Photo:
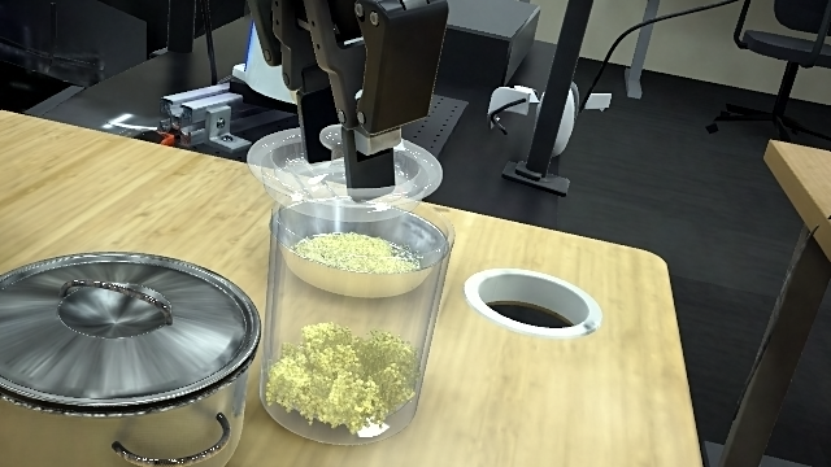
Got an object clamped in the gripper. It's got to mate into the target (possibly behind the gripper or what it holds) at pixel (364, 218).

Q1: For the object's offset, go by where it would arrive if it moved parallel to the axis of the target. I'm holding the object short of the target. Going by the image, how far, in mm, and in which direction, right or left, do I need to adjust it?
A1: 11.6 mm, right

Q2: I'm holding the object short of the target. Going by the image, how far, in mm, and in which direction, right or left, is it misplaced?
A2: 11.6 mm, left

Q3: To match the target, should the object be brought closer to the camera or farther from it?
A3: Closer

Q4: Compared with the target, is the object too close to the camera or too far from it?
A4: Too far

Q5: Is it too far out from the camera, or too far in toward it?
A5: Too far out from the camera, 9.9 mm.

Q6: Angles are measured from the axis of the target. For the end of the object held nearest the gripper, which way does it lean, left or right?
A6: left

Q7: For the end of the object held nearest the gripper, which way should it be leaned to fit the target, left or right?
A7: right

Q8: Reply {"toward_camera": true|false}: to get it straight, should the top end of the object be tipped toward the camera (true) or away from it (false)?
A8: {"toward_camera": false}

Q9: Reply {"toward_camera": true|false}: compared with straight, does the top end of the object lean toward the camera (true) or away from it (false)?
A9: {"toward_camera": true}

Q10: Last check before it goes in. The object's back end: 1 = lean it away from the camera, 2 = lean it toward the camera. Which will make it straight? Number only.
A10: 1
